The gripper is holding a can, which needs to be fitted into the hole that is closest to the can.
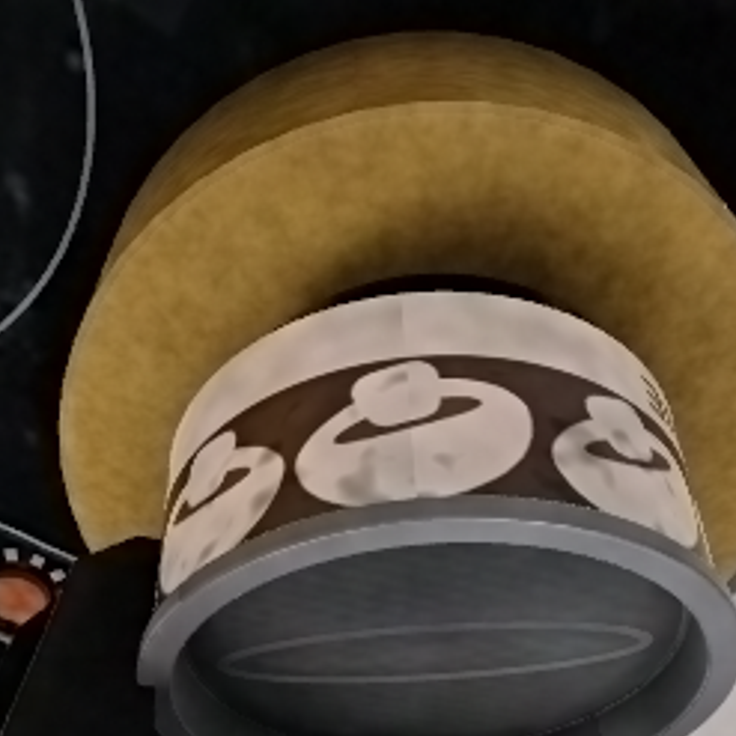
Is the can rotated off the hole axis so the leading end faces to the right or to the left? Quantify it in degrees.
right, 1°

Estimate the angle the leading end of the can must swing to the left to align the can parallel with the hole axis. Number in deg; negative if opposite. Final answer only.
+1

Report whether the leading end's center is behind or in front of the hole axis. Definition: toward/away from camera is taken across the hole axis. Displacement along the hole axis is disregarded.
in front

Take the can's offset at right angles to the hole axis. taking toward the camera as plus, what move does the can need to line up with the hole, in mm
-10 mm

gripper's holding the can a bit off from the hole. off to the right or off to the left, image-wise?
to the left

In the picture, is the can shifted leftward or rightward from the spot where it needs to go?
It's shifted leftward.

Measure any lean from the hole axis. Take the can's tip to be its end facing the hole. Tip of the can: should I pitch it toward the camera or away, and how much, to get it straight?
Away, 14°

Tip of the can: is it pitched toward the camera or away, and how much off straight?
Toward, 14°
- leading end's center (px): (418, 486)
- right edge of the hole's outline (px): (654, 458)
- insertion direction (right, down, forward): [0.00, -0.66, 0.76]
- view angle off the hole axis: 36°
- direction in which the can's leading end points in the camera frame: [-0.01, -0.82, 0.57]
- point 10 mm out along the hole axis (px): (430, 528)
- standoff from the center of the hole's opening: 14 mm
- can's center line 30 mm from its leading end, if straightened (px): (436, 653)
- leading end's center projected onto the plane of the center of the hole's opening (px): (412, 427)
